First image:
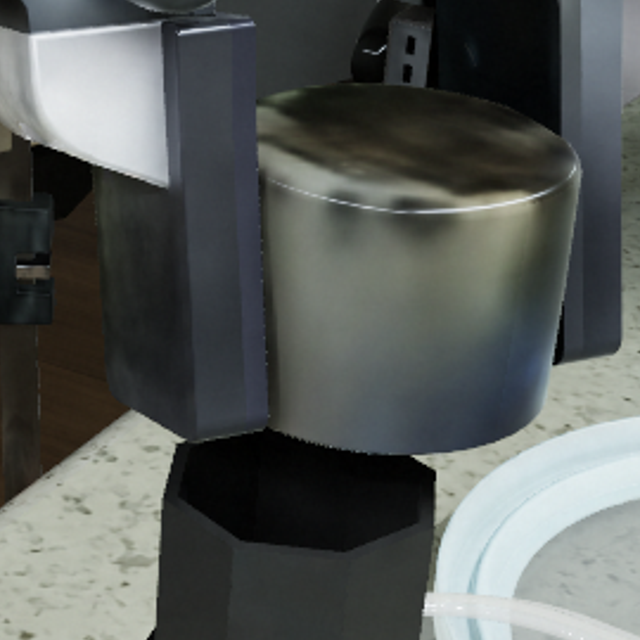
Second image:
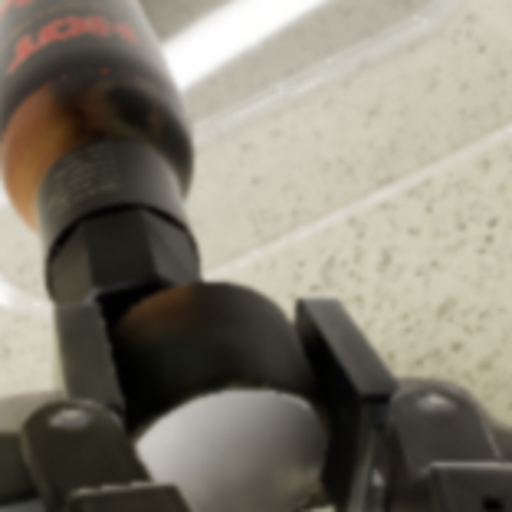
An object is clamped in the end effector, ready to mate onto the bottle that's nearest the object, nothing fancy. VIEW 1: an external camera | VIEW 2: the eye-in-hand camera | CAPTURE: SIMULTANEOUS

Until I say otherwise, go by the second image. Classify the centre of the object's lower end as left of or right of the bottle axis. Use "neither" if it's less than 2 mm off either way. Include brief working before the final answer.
Leading end at (198,364), bottle at (138,342)
Gap along the axis ≈ 9.4 mm
Pushed straight on, it lands at (188,329)
Its miss has a component of 51.4 px right
Scale that way ≈ 5.81 px/mm
Offset = 51.4 / 5.81 = 8.8 mm
Final answer: right
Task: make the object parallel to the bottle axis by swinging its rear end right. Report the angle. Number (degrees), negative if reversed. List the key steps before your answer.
Leading end at (198,364)
20 mm back along its center line: (219,447)
If it were straight, that would be at (220,447)
The difference has a component of 0.8 px left
At about 6.64 px/mm, that's 0.8 / 6.64 = 0.1 mm
Its rear end leans asin(0.1 / 20) = 0° that way
Final answer: 0
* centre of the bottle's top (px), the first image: (302,484)
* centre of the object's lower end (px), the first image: (374,376)
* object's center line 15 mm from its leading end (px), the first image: (390,236)
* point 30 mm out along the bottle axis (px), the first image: (329,200)
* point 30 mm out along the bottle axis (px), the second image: (164,464)
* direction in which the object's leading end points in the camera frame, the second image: [-0.04, -0.56, 0.83]
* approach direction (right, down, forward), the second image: [-0.04, -0.56, 0.83]
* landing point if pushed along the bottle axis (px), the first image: (365,458)
